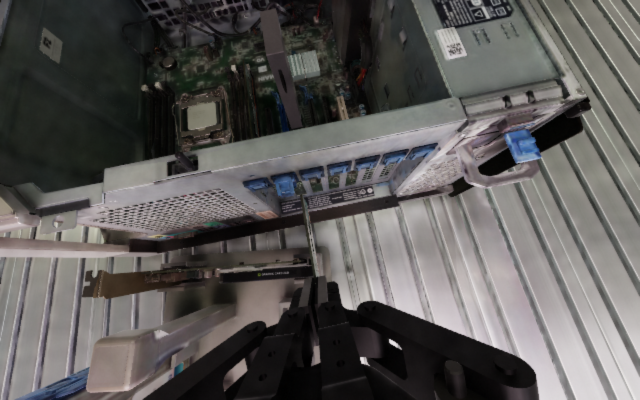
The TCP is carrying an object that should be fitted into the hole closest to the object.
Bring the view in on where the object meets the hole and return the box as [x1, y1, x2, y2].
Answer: [70, 0, 430, 360]
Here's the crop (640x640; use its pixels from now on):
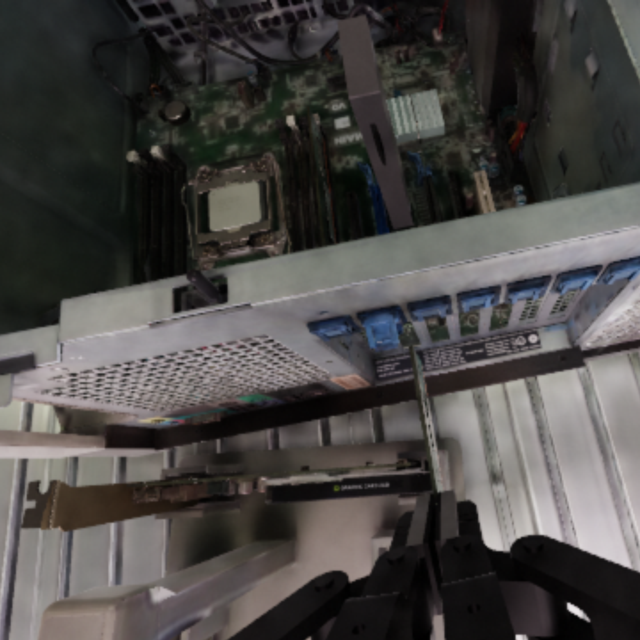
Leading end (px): [416, 355]
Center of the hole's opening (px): [379, 145]
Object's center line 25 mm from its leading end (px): [425, 411]
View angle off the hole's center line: 45°
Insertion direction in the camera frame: [-0.18, -0.95, 0.26]
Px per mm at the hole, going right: 1.7
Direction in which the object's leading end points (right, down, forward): [-0.18, -0.95, 0.24]
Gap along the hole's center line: 133.6 mm
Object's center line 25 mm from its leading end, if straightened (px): [425, 411]
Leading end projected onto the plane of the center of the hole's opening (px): [375, 117]
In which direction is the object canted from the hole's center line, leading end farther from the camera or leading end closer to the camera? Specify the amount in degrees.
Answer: 1° closer
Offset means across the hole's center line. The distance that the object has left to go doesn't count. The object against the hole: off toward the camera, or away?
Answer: toward the camera
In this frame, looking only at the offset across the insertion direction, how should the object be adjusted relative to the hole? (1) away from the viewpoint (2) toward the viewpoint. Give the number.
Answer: 1
